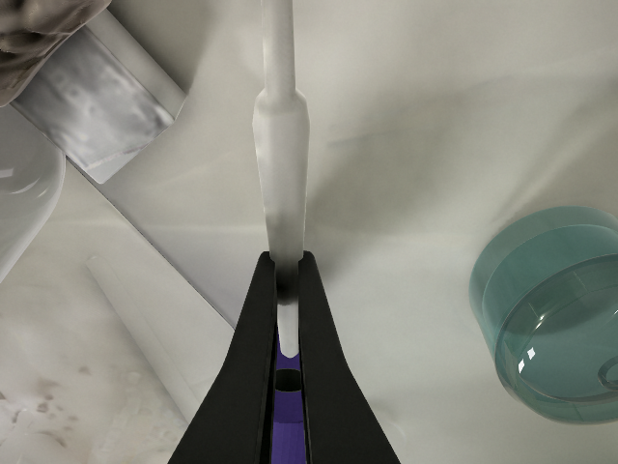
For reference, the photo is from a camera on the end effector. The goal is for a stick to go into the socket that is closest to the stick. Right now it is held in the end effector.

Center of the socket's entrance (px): (288, 380)
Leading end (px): (290, 354)
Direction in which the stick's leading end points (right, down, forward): [-0.01, 0.62, 0.79]
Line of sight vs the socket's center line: 44 deg
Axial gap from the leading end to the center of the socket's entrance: 13 mm
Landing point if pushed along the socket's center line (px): (287, 384)
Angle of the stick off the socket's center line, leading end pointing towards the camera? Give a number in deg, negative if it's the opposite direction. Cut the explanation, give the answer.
-21
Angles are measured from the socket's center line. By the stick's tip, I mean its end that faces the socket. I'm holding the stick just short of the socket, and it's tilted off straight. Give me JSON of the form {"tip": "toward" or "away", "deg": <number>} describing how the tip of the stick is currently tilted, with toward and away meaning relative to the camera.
{"tip": "away", "deg": 21}
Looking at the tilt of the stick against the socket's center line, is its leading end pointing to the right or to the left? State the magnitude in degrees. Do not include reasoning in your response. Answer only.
Right, 3 deg
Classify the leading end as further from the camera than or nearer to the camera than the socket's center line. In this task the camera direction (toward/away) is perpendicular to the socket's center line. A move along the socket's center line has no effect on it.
Nearer
